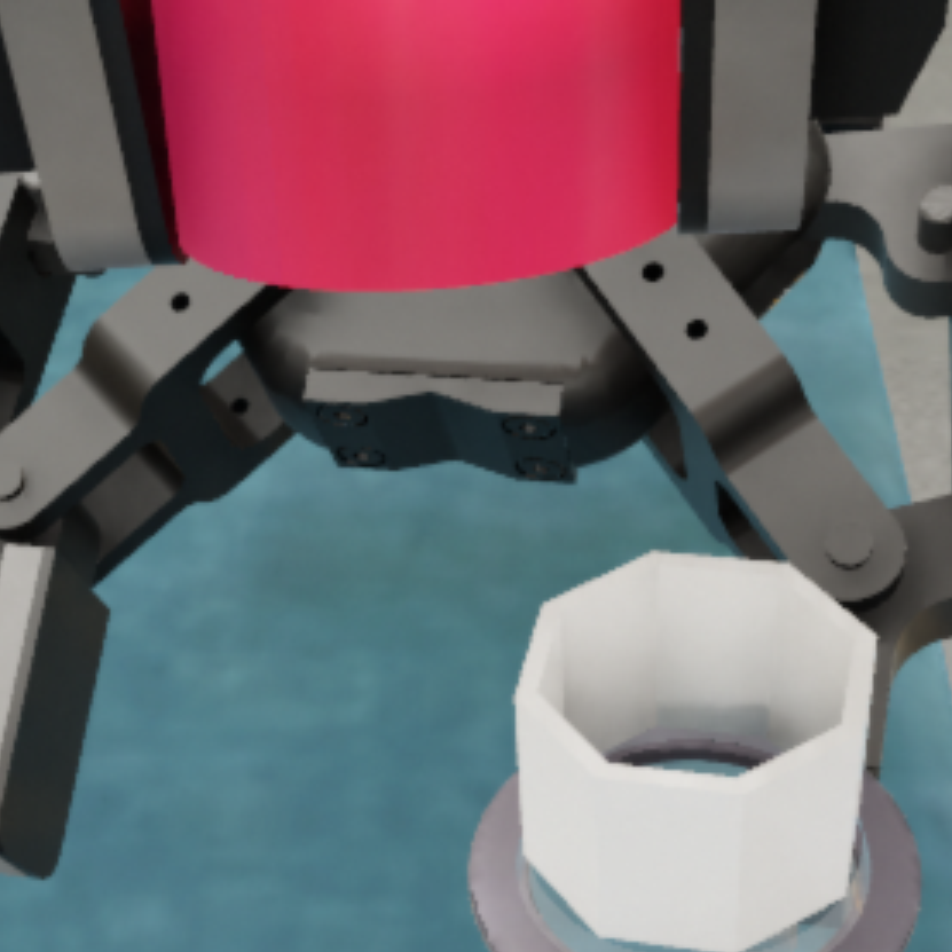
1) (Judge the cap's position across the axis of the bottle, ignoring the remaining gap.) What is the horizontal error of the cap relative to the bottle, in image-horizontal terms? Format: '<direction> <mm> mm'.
left 15.7 mm
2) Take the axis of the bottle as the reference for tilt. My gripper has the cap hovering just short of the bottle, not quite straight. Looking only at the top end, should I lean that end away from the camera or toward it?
Toward the camera.
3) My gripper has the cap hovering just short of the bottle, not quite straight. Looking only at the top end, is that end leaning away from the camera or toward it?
Away from the camera.
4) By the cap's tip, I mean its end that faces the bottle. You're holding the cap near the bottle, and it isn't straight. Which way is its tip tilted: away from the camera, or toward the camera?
toward
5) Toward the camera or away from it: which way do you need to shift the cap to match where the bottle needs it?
Toward
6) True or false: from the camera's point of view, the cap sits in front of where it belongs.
False
